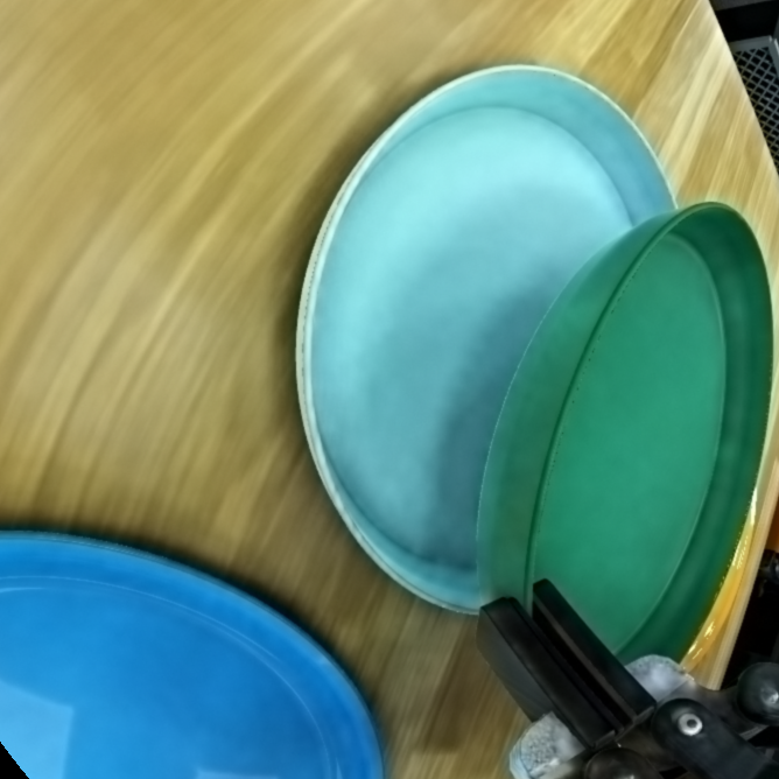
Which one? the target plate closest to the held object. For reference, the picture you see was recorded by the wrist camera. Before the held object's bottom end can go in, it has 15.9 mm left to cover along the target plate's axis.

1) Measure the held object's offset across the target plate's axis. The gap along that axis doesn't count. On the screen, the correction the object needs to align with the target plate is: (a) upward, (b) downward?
(a) upward

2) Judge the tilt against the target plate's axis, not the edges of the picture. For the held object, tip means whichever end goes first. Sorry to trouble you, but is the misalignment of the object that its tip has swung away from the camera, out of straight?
No

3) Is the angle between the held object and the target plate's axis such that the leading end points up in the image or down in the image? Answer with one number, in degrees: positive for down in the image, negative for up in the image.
-3

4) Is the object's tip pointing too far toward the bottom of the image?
No

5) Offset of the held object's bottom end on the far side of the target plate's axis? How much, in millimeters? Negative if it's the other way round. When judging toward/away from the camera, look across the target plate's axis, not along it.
+30

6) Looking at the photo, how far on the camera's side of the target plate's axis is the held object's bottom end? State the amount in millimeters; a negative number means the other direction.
-30
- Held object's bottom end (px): [639, 464]
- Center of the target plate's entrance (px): [569, 348]
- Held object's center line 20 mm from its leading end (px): [690, 477]
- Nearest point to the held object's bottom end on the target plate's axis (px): [609, 352]
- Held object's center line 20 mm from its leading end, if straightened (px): [689, 474]
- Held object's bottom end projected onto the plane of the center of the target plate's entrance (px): [602, 455]
